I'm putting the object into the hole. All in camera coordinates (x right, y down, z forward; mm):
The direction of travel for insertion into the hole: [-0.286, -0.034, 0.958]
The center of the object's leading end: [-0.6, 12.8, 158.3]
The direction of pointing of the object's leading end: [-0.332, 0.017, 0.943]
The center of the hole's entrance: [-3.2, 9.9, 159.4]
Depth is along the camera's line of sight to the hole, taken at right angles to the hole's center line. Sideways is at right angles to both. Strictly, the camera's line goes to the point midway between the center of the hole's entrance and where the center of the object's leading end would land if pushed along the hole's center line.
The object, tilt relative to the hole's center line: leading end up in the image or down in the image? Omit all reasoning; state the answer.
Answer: down

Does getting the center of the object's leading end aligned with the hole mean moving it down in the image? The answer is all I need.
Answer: no

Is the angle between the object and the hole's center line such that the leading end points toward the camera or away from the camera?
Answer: toward

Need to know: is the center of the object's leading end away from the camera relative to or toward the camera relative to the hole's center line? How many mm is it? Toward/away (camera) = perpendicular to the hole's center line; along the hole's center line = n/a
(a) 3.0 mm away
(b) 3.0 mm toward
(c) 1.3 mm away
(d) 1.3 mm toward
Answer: a
